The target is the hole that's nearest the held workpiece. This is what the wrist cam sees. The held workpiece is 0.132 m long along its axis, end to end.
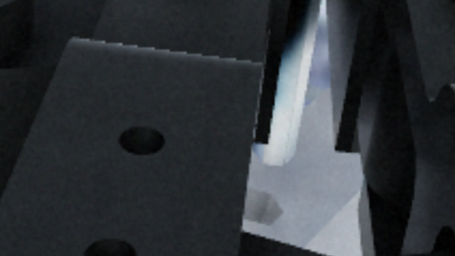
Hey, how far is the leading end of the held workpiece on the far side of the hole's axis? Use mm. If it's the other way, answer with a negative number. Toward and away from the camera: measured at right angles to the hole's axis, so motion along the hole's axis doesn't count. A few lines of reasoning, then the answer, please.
Leading end at (273, 152), hole at (258, 206)
Gap along the axis ≈ 5.6 mm
Pushed straight in, it lands at (262, 181)
Its miss has a component of 24.5 px away from the camera
Scale that way ≈ 4.7 px/mm
Offset = 24.5 / 4.7 = 5.2 mm
=> 5.2
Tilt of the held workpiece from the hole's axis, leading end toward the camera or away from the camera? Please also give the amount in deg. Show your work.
If it were straight, the held workpiece would be seen about 52° from end-on
It's seen about 47° from end-on
Its tail end leans 52 - 47 = 5° toward the camera, so its leading end points away from the camera
=> away, 5 degrees
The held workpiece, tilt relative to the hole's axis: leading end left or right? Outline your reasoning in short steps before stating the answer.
Leading end at (273, 152)
20 mm back along its center line: (291, 40)
If it were straight, that would be at (315, 39)
The difference has a component of 22.6 px left
At about 7.58 px/mm, that's 22.6 / 7.58 = 3.0 mm
Its tail end leans asin(3.0 / 20) = 9° that way, so its leading end points right
=> right
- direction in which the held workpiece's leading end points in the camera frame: [-0.15, 0.83, 0.55]
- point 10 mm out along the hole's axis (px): (278, 152)
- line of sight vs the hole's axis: 49 degrees
